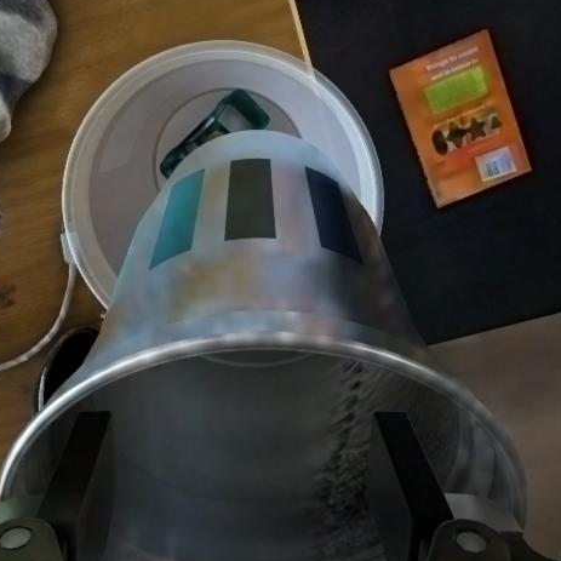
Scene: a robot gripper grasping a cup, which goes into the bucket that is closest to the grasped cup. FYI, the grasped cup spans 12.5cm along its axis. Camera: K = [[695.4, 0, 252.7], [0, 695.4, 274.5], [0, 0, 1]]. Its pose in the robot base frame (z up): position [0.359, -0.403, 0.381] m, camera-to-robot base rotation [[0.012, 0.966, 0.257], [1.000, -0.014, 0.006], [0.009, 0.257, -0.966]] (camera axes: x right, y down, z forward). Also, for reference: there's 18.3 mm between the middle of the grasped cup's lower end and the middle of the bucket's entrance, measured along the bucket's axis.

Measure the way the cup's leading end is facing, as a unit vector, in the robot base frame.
[-0.32, 0.00, -0.95]
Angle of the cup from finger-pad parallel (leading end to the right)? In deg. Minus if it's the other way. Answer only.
0.0
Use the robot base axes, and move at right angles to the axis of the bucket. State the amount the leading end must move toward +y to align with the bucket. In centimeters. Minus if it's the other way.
-1.12
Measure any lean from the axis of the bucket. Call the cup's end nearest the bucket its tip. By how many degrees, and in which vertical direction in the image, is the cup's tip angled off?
18.4° up
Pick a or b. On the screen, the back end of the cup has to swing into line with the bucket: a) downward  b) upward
b
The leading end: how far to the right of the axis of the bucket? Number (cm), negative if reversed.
1.12
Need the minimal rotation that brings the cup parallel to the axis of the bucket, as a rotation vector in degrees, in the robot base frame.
[0, -18, 0]
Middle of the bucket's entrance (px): (223, 209)
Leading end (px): (255, 218)
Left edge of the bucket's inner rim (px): (69, 209)
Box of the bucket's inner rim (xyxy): [70, 50, 375, 352]
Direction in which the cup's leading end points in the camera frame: [-0.02, -0.55, 0.84]
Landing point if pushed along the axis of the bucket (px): (254, 209)
